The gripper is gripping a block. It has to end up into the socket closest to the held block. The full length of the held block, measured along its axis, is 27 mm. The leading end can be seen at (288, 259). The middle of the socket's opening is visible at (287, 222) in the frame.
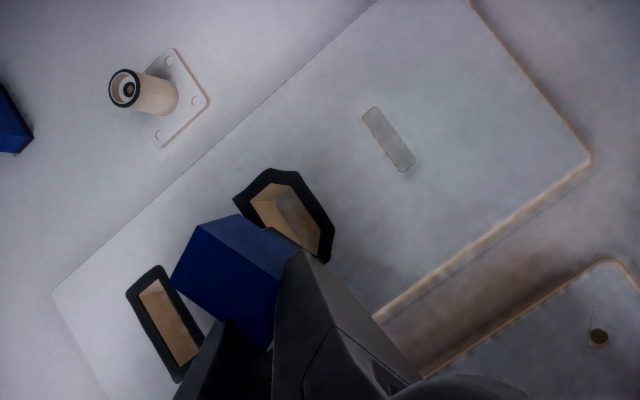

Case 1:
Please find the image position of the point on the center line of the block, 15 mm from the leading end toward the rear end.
(258, 274)
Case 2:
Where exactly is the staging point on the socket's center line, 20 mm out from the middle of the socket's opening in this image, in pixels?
(240, 224)
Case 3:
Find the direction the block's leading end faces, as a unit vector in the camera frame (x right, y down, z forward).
[0.32, -0.10, 0.94]
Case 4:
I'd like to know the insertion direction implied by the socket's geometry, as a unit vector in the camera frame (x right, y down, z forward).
[0.39, 0.01, 0.92]
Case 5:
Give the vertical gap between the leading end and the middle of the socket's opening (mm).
3.5 mm
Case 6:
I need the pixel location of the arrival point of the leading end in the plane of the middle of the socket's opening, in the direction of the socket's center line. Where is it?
(295, 258)
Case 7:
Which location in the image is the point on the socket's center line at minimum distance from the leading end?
(280, 222)
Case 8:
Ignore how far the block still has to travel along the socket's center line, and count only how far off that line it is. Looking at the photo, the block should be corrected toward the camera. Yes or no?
No
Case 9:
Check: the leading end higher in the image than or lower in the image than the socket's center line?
lower
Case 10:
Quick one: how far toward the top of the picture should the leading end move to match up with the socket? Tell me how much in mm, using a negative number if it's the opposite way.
7.6
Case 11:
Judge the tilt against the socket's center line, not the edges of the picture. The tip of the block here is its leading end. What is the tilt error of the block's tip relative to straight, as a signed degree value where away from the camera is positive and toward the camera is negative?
+4°
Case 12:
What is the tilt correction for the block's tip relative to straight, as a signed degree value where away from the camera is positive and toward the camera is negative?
-4°
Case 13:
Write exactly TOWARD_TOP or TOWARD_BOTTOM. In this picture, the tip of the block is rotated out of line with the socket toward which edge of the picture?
TOWARD_TOP
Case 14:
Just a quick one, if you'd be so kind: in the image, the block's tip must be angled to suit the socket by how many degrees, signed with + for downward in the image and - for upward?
+7°
